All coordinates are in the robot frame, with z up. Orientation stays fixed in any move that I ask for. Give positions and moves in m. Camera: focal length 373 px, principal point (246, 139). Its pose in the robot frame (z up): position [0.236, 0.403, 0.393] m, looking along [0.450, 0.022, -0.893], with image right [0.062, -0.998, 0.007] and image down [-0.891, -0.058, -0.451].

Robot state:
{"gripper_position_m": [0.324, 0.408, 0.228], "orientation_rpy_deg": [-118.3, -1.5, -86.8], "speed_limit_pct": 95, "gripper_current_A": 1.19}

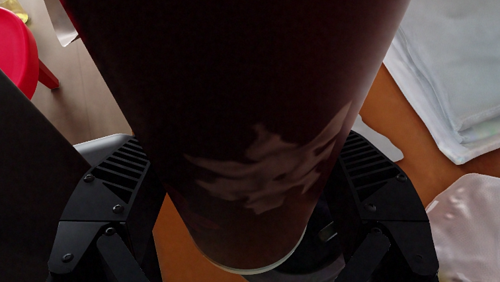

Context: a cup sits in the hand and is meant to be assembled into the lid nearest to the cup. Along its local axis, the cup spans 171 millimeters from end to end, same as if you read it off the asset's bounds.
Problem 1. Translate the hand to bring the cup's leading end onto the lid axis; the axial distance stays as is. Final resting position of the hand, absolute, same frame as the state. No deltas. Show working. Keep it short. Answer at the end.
Now at [0.324, 0.408, 0.228]
Move by [0.007, -0.026, 0.000]
x: 0.324 + 0.007 = 0.331
y: 0.408 - 0.026 = 0.382
z: 0.228 + 0.000 = 0.228
So: [0.331, 0.382, 0.228]
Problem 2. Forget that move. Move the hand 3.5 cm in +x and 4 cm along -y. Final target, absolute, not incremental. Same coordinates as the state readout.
[0.359, 0.368, 0.228]
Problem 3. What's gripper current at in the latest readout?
1.19 A
